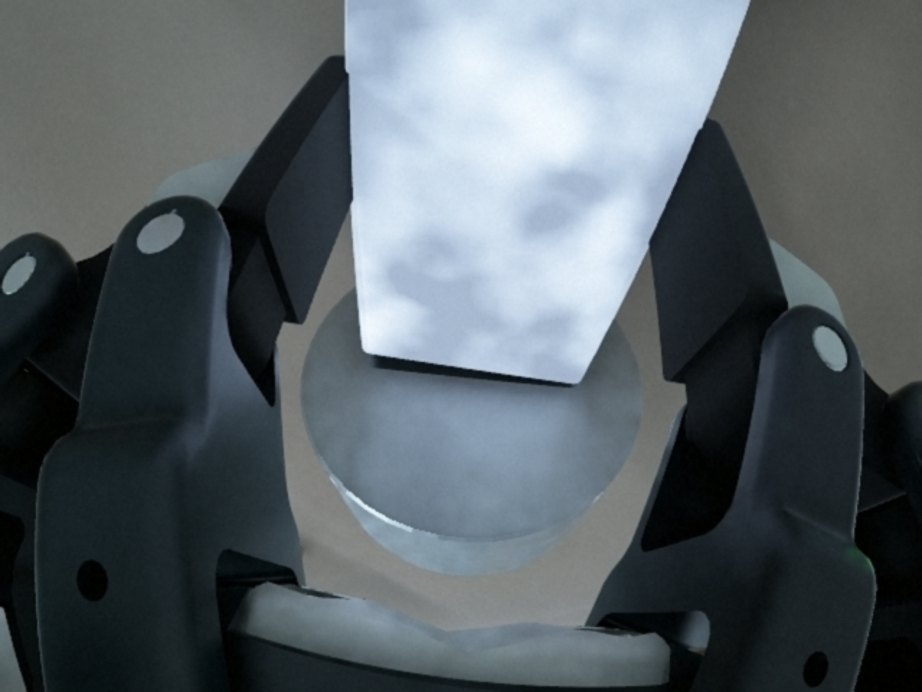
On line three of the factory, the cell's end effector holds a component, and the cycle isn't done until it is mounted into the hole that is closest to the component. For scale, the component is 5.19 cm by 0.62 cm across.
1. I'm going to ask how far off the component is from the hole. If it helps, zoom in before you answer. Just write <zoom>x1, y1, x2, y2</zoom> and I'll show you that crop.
<zoom>230, 0, 770, 540</zoom>
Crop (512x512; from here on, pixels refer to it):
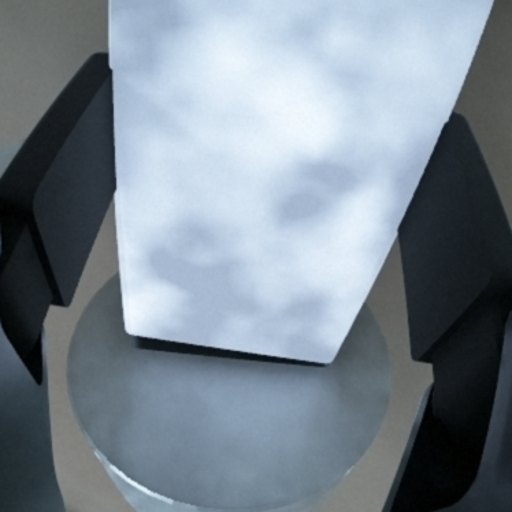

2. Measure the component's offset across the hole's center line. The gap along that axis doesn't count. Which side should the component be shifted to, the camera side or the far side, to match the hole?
The far side, 1.9 mm.

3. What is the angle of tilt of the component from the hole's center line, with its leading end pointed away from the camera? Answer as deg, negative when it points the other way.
-1

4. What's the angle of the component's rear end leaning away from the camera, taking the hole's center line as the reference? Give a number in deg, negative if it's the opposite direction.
1

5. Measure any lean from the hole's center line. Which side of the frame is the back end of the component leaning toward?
Right

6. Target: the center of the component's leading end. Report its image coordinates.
[230, 342]

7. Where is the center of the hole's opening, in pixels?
[230, 347]

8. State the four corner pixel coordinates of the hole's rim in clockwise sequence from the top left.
[133, 326], [330, 346], [331, 368], [128, 347]

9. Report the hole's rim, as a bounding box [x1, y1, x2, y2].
[128, 326, 331, 368]

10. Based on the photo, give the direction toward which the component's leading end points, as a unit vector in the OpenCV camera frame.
[-0.10, 0.61, 0.79]

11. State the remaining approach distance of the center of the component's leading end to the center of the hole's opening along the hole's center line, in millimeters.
4.8 mm

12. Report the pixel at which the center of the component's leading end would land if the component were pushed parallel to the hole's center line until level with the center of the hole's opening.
[229, 353]

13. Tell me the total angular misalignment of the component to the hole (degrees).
5 deg
